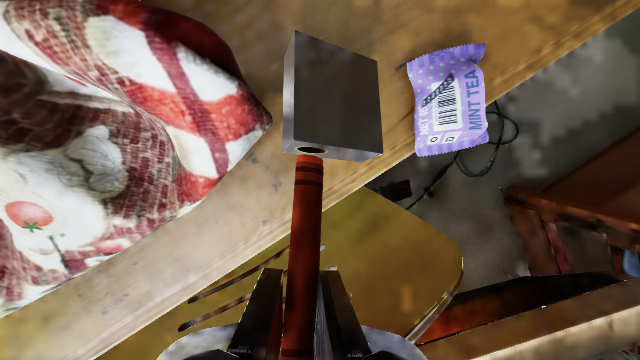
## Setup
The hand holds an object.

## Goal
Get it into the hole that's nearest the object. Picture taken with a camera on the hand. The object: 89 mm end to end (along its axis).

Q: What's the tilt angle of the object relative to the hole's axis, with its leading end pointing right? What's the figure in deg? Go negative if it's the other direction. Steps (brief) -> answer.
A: Leading end at (310, 157)
50 mm back along its center line: (302, 293)
If it were straight, that would be at (311, 290)
The difference has a component of 8.3 px left
At about 2.84 px/mm, that's 8.3 / 2.84 = 2.9 mm
Its back end leans asin(2.9 / 50) = 3° that way, so its leading end points right
Answer: 3
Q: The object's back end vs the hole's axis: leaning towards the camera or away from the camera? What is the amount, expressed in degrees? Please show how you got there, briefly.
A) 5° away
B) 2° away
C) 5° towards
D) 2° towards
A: Leading end at (310, 157)
50 mm back along its center line: (302, 293)
If it were straight, that would be at (311, 290)
The difference has a component of 3.8 px towards the camera
At about 0.93 px/mm, that's 3.8 / 0.93 = 4.1 mm
Its back end leans asin(4.1 / 50) = 5° that way, so its leading end points away from the camera
Answer: C
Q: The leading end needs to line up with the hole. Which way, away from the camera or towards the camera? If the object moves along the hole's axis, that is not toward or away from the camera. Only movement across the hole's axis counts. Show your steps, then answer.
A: Leading end at (310, 157), hole at (311, 150)
Gap along the axis ≈ 4.2 mm
Pushed straight in, it lands at (310, 147)
Its miss has a component of 2.4 px towards the camera
Scale that way ≈ 0.79 px/mm
Offset = 2.4 / 0.79 = 3.0 mm
Answer: away
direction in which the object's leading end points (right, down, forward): [0.04, -0.96, 0.27]
